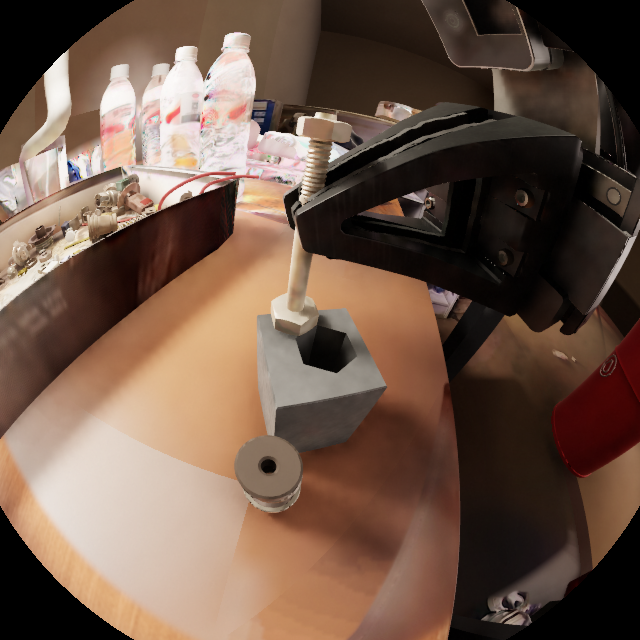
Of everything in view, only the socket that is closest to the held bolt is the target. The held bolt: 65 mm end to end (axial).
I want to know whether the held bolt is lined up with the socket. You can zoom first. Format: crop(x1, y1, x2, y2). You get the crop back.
crop(230, 140, 500, 410)
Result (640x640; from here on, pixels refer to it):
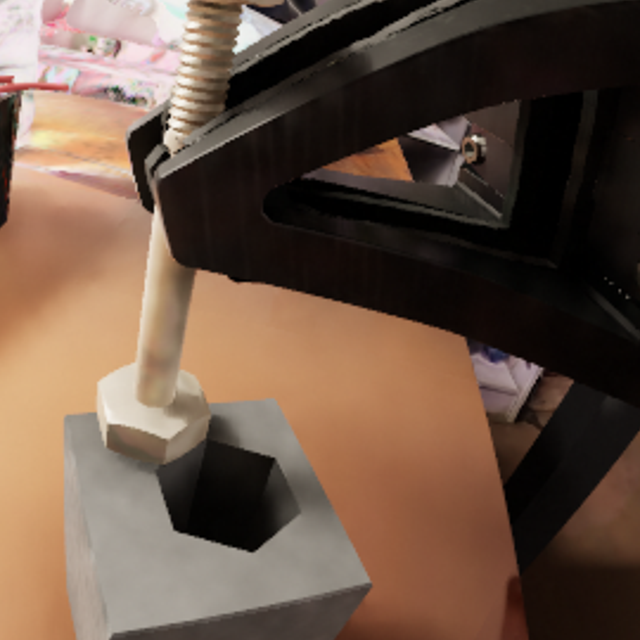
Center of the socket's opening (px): (228, 492)
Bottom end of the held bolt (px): (149, 426)
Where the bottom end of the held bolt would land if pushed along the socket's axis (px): (149, 428)
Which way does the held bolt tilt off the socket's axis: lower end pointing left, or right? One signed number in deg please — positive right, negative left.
0
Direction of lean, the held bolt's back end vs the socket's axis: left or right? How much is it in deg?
0 degrees
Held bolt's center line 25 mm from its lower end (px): (170, 279)
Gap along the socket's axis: 0.4 mm
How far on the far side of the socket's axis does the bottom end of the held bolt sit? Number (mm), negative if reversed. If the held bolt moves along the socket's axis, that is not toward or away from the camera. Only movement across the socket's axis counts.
9.1
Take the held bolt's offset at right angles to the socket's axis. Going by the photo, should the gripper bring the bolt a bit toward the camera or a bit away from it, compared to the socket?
A bit toward the camera, 9.1 mm.
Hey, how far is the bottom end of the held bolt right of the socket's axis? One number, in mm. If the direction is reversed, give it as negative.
-13.0
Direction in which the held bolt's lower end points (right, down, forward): [-0.17, 0.72, 0.68]
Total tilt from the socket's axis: 0 degrees
